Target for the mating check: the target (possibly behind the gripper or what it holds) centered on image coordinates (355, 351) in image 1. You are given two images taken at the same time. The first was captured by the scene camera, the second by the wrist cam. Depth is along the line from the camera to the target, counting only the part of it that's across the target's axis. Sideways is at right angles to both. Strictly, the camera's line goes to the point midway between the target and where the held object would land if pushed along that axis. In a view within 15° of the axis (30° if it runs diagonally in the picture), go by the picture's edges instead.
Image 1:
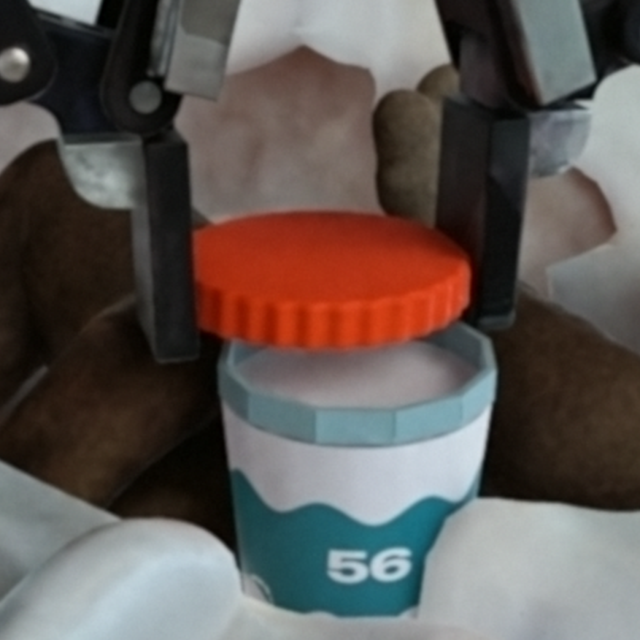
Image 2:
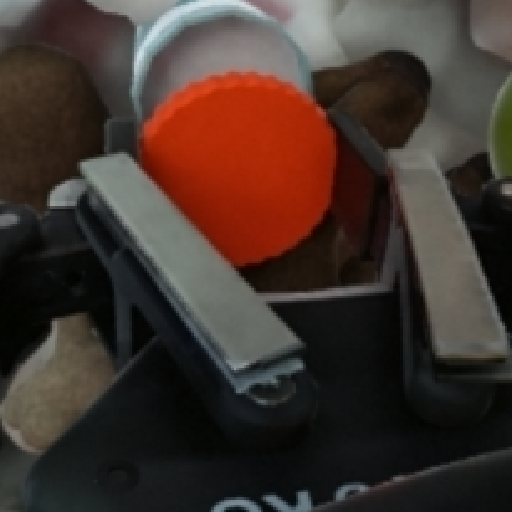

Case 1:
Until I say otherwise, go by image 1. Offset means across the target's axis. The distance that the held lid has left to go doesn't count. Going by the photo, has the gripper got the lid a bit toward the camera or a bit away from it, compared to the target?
A bit away from the camera, 15 mm.

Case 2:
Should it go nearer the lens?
Yes

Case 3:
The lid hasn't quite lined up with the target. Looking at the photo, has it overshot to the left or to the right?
It has overshot to the left.

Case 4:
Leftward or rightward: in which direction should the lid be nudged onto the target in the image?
Rightward
